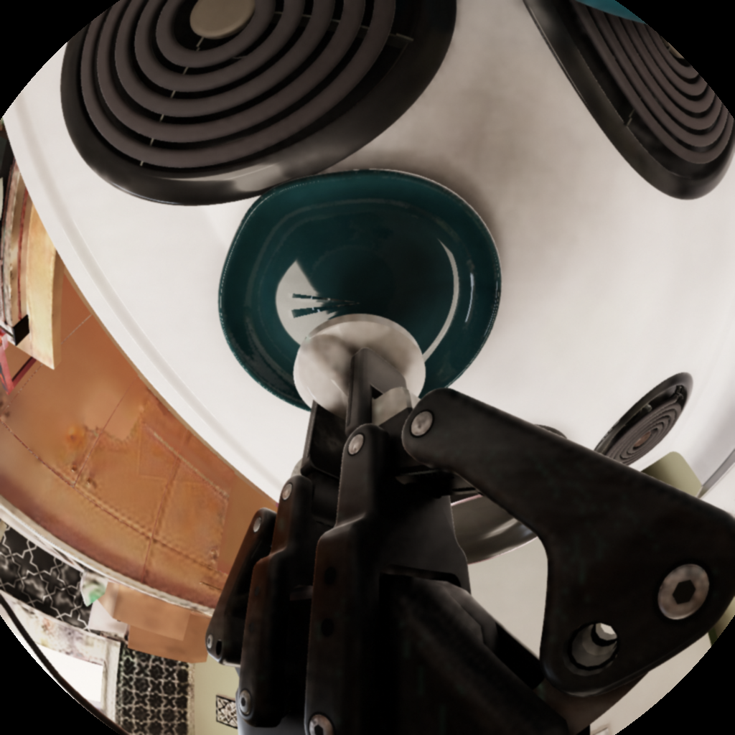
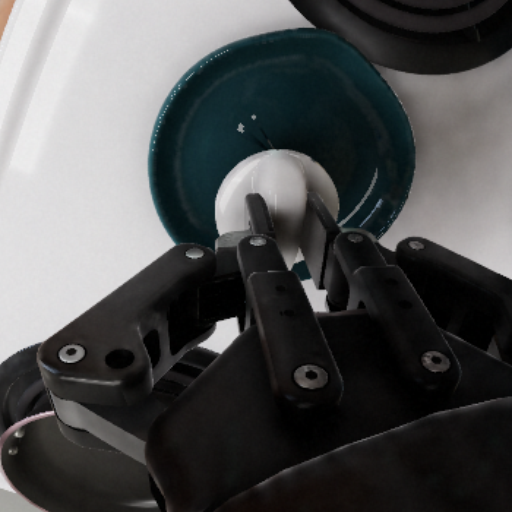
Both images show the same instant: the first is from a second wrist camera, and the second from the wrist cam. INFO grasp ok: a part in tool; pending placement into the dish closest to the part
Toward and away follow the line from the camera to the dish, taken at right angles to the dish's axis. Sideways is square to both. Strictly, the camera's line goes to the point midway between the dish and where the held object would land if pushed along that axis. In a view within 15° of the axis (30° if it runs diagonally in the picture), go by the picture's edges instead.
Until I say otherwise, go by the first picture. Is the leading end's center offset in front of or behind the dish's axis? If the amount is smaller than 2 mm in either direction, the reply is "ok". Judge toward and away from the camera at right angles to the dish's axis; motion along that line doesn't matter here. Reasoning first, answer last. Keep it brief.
The first picture: leading end at (359, 371), dish at (362, 317)
The second picture: leading end at (276, 208), dish at (291, 173)
Let g be the gap along the axis, d the offset away from the first picture's camera, and s the offset to the right in the first picture
s ≈ -3.7 mm
In the first picture it looks 20.6 mm out along the axis: 0.48 g + 0.87 d + 0.03 s = 20.6
In the second picture it looks -12.4 mm across the axis (right is positive): -0.97 d + 0.26 s = -12.4
Solving: g = 21.8 mm, d = 11.8 mm
So: behind
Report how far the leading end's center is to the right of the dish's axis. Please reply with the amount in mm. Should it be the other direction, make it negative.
-3.7
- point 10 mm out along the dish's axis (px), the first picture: (364, 329)
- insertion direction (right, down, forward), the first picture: [-0.07, -0.62, 0.78]
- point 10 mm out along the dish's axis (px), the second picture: (296, 183)
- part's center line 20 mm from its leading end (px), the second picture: (285, 231)
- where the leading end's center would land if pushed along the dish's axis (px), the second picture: (267, 186)
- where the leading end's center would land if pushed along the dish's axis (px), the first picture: (356, 341)
